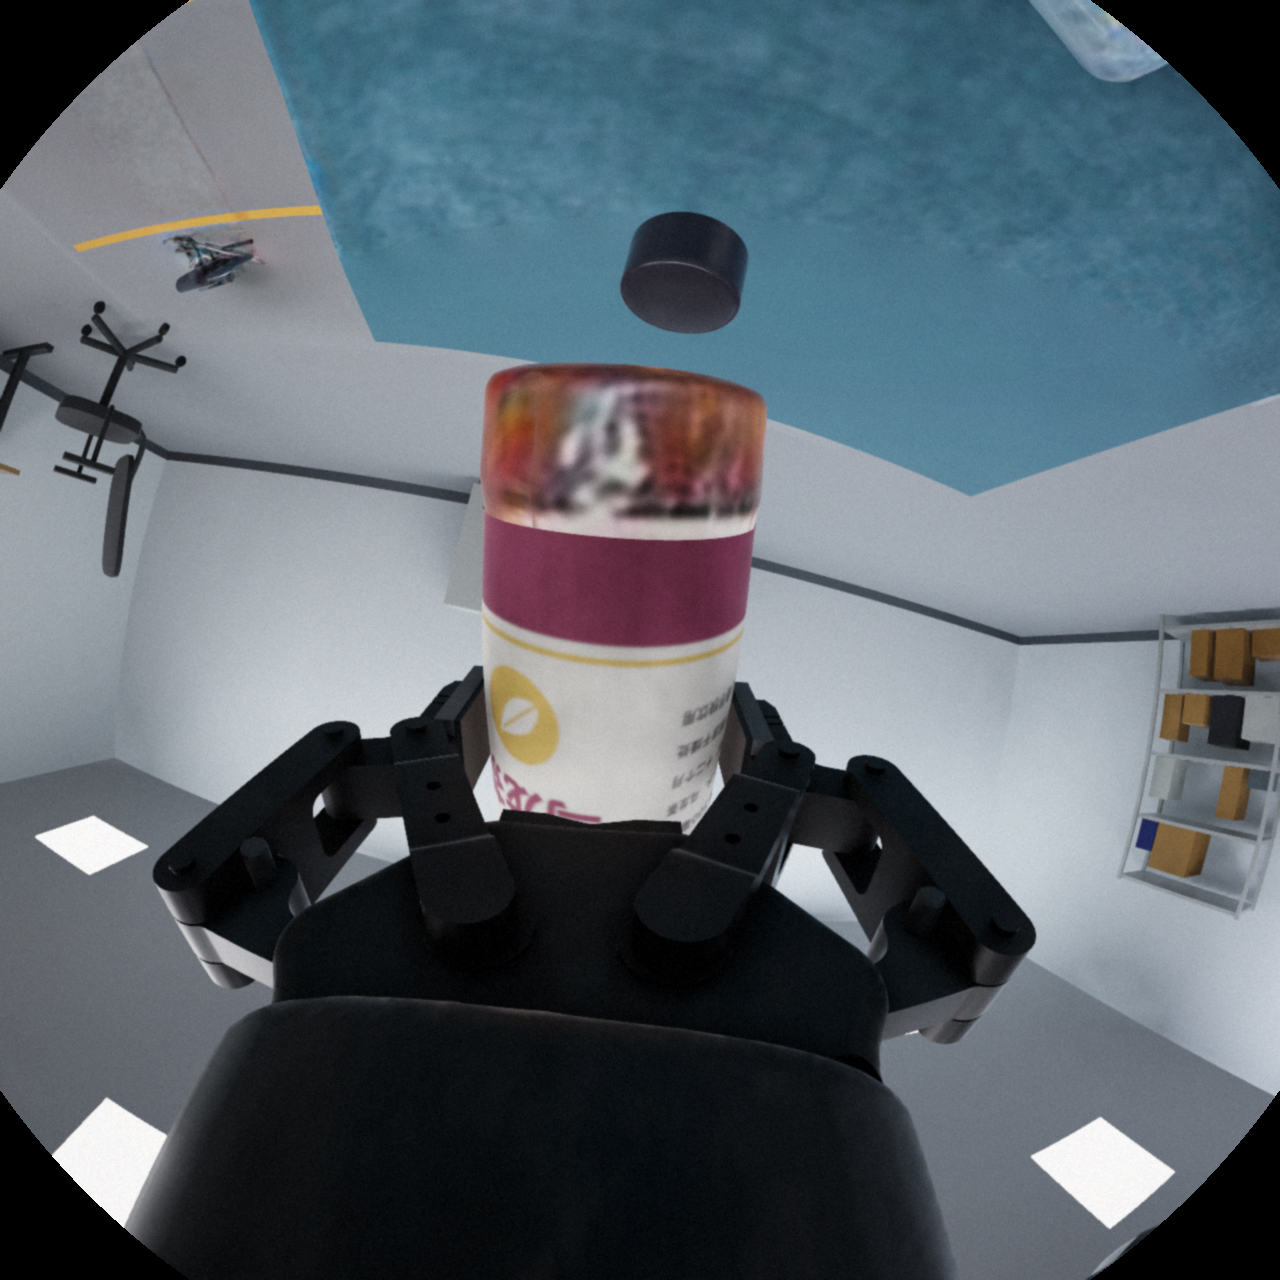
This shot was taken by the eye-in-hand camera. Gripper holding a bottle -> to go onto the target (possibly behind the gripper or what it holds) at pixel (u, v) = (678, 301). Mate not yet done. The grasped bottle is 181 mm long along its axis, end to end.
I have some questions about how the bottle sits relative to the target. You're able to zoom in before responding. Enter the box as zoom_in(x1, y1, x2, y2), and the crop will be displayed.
zoom_in(150, 130, 930, 910)
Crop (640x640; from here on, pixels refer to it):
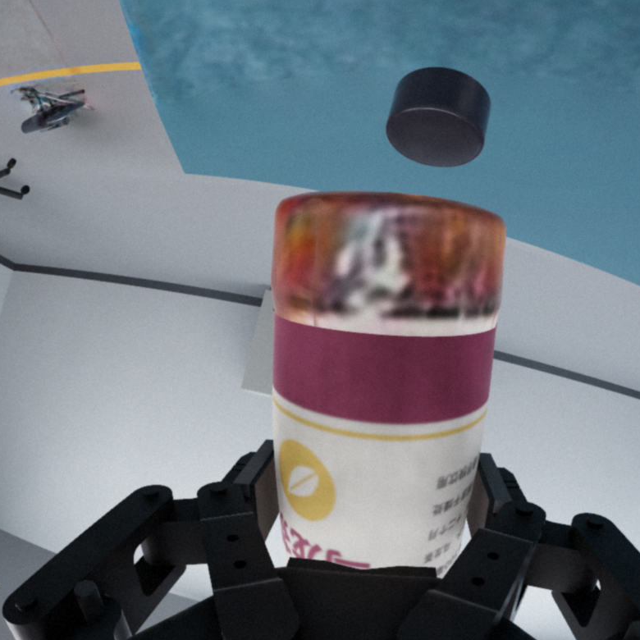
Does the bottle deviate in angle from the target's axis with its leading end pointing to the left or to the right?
left
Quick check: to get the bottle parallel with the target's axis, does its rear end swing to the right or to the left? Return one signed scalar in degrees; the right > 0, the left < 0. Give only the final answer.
-9
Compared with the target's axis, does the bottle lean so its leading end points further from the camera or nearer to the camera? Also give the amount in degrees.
26° nearer
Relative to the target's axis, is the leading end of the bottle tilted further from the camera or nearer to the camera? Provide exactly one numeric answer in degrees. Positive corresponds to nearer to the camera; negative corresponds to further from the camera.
26
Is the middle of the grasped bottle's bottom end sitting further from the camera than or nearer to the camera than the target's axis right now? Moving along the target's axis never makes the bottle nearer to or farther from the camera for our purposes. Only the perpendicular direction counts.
nearer
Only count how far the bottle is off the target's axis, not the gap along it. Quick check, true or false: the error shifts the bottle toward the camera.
True
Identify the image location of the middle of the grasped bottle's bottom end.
(391, 199)
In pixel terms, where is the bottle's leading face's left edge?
(285, 196)
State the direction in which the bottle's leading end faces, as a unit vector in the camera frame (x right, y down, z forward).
[0.08, -0.91, -0.40]
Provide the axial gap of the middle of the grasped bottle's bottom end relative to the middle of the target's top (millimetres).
26
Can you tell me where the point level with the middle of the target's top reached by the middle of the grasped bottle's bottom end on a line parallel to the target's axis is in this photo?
(409, 132)
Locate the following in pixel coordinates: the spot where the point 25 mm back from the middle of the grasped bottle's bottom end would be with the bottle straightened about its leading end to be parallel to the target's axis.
(371, 280)
